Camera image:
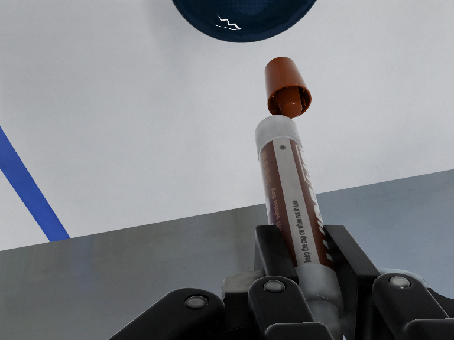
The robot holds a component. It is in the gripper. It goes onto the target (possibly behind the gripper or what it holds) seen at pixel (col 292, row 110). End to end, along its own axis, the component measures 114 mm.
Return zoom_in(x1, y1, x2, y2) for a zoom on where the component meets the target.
zoom_in(220, 60, 340, 180)
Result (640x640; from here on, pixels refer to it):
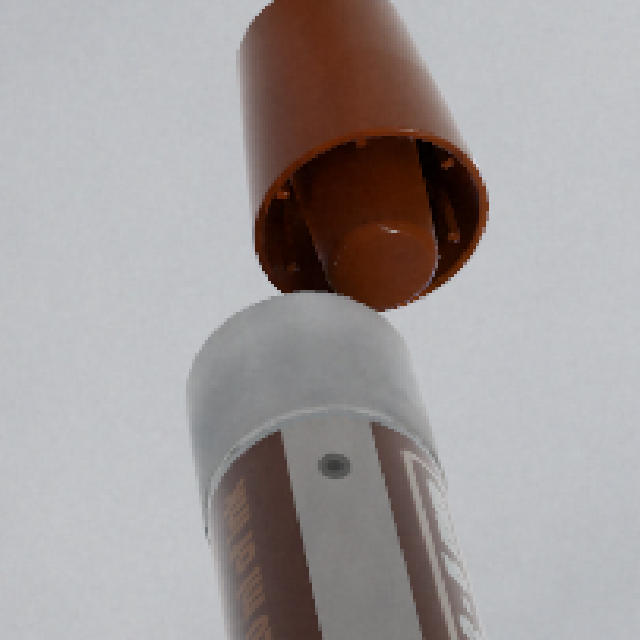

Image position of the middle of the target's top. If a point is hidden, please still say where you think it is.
(384, 270)

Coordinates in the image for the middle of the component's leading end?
(299, 389)

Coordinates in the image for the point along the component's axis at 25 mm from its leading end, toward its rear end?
(341, 582)

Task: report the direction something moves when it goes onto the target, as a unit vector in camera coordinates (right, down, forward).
[-0.10, -0.72, 0.69]

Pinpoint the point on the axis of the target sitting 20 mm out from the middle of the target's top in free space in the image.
(435, 447)

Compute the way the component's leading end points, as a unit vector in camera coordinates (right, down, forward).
[-0.04, -0.60, 0.80]

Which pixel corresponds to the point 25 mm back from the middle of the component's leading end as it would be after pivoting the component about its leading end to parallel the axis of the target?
(356, 623)

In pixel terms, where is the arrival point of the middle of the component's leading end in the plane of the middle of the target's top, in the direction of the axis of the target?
(287, 338)

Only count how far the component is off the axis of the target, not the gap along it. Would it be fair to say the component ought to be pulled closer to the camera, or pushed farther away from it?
pulled

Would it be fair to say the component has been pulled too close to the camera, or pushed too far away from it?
pushed

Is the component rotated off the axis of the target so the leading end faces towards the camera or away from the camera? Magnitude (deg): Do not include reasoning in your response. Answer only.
away, 10°

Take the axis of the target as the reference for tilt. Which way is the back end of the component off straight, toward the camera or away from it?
Toward the camera, by 10°.

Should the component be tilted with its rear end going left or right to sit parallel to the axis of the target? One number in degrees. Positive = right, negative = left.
1
